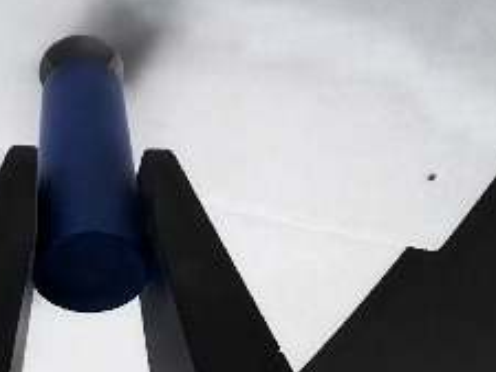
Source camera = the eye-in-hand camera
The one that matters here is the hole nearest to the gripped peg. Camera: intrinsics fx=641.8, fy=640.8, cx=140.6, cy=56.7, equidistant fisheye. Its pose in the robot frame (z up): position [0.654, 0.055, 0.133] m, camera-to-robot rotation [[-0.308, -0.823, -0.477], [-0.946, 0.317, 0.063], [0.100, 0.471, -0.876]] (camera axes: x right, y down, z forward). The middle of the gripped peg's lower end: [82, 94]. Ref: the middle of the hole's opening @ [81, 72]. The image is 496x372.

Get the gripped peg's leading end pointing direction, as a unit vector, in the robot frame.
[-0.02, 0.00, -1.00]
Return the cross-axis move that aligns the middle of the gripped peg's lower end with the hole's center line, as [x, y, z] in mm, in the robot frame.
[2.0, -0.6, 0.0]
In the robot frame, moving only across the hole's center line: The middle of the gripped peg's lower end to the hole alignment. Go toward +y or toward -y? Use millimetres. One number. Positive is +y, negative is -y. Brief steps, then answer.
Move to the right ≈ -0.1 mm, along [-0.32, -0.95, 0.00]
Move further from the camera ≈ -2.1 mm, along [-0.95, 0.32, 0.00]
y: -0.1 × -0.95 + -2.1 × 0.32 = -0.6 mm
Final answer: -0.6
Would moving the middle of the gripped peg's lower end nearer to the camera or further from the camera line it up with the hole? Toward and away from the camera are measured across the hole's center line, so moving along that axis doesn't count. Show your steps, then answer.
Leading end at [82, 94], hole at [81, 72]
Gap along the axis ≈ 5.1 mm
Pushed straight in, it lands at [82, 81]
Its miss has a component of 8.9 px further from the camera
Scale that way ≈ 4.27 px/mm
Offset = 8.9 / 4.27 = 2.1 mm
Final answer: nearer
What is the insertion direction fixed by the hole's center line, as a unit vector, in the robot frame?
[0.00, 0.00, -1.00]
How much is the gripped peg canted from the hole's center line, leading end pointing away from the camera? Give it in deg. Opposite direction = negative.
+1
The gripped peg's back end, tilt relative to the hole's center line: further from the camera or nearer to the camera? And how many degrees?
1° nearer
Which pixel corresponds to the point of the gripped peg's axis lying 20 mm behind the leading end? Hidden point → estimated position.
[84, 153]
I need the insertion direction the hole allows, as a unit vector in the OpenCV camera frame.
[-0.10, -0.47, 0.88]
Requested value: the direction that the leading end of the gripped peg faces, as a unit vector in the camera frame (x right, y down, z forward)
[-0.10, -0.45, 0.89]
